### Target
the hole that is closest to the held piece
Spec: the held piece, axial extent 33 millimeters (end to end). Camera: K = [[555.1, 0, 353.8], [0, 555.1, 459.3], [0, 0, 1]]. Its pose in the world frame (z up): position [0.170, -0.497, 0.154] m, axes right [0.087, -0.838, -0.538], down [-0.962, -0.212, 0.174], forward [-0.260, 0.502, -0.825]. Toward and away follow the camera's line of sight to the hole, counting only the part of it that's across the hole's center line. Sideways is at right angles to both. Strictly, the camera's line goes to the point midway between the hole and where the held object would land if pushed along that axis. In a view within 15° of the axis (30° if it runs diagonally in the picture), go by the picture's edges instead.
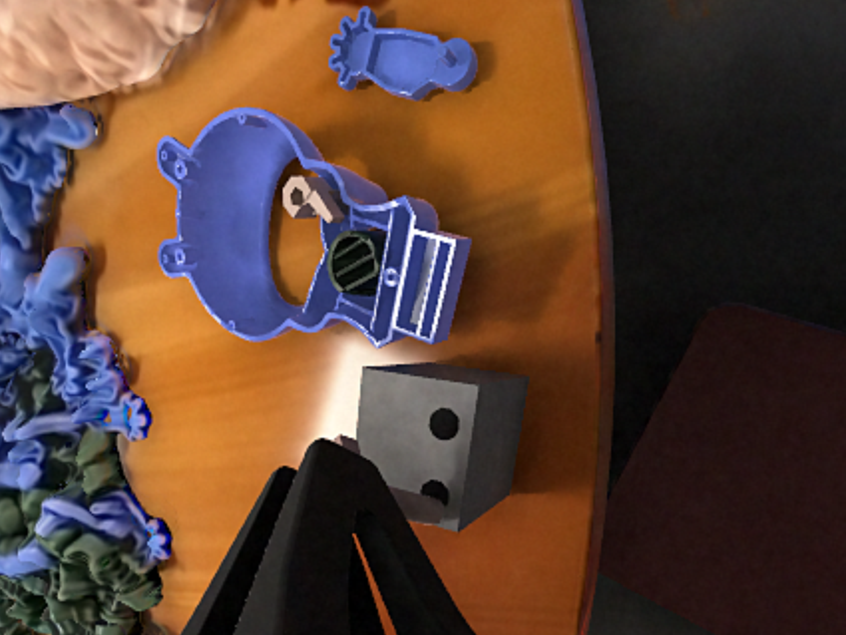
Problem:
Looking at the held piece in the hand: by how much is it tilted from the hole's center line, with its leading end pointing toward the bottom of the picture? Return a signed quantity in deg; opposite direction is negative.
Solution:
+26
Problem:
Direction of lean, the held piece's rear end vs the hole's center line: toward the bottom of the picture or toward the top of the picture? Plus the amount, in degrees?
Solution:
26° up
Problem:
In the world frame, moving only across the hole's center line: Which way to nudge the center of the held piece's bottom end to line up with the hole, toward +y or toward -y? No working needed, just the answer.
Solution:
+y
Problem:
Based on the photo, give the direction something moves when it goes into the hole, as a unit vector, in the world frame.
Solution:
[0.00, 0.00, -1.00]
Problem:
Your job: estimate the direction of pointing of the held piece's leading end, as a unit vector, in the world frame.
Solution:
[-0.32, -0.29, -0.90]
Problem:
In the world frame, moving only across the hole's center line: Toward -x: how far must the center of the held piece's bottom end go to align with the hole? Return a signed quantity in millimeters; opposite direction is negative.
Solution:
-2.9
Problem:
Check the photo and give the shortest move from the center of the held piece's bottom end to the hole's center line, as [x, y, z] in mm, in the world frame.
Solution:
[2.9, 1.5, 0.0]
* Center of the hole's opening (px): (434, 495)
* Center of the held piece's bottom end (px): (433, 511)
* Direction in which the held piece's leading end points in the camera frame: [0.70, 0.21, 0.68]
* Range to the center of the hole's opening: 13.1 cm
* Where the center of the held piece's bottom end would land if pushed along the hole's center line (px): (439, 508)
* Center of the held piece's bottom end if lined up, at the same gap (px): (428, 498)
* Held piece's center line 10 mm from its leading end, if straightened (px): (413, 523)
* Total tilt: 26°
